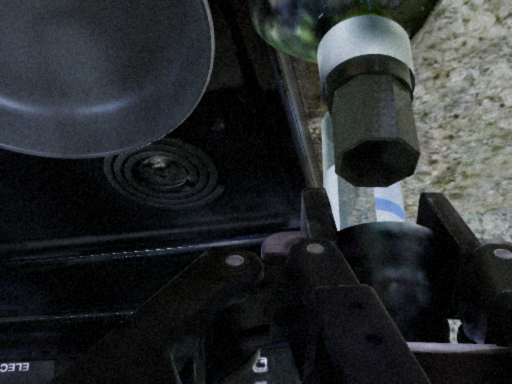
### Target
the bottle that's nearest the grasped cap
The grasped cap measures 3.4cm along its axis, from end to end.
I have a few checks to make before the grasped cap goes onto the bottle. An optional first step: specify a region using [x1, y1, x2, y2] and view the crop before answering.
[230, 70, 490, 330]
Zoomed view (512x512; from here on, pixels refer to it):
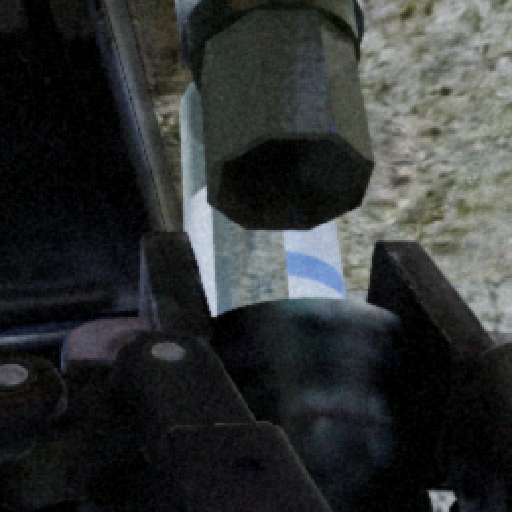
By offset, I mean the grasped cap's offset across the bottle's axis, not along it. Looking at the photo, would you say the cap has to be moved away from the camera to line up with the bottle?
No
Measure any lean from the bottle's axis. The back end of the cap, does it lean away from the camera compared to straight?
Yes
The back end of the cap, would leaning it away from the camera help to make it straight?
No
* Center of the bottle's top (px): (288, 184)
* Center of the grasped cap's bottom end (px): (296, 341)
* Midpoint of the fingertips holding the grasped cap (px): (276, 290)
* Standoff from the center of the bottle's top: 23.9 mm
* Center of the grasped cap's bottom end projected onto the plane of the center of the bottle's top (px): (282, 209)
